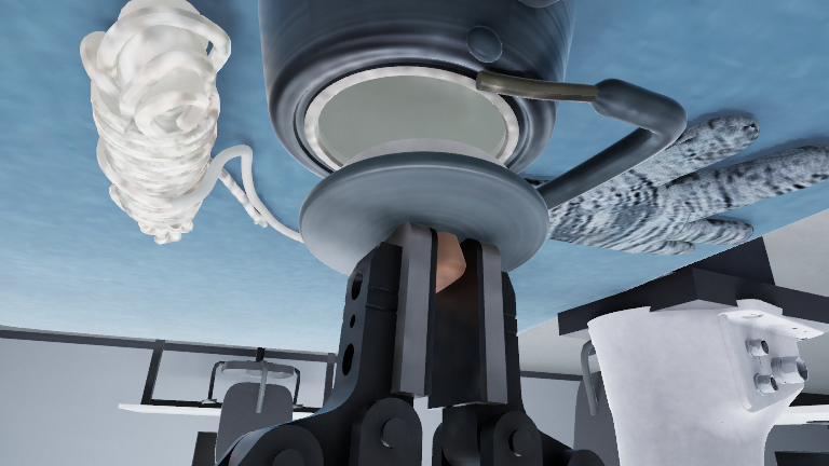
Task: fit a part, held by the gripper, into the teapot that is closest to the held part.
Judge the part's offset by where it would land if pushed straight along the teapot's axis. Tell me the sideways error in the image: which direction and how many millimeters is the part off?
Right, 4 mm
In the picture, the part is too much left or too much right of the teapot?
Too much right
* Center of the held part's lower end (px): (423, 198)
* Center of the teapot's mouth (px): (411, 141)
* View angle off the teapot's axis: 56°
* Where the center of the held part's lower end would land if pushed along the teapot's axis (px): (425, 137)
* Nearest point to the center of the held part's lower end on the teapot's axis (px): (408, 201)
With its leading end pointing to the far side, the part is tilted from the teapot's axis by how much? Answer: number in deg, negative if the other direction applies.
+7
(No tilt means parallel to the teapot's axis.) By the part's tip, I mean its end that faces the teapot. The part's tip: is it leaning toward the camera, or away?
away
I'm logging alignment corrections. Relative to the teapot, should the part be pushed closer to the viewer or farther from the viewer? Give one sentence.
It should be pushed farther from the viewer.
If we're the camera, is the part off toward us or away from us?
toward us
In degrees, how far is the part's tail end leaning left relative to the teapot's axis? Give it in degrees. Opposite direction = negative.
-1
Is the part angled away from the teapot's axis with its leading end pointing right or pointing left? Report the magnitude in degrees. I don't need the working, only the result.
Left, 1°
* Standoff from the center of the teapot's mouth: 19 mm
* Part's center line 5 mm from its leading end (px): (423, 214)
